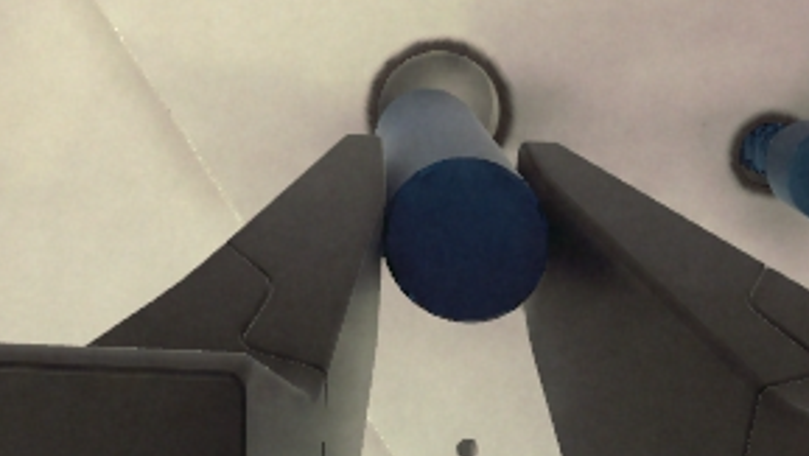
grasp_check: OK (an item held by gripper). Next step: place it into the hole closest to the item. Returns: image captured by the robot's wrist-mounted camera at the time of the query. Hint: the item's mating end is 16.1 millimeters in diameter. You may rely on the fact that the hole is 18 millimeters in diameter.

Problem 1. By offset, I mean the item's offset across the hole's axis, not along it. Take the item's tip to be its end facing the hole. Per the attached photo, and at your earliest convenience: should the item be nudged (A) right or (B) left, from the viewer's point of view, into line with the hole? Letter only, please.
A
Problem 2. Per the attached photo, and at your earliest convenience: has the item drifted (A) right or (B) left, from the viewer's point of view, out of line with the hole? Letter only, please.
B
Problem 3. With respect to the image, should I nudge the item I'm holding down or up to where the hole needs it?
up
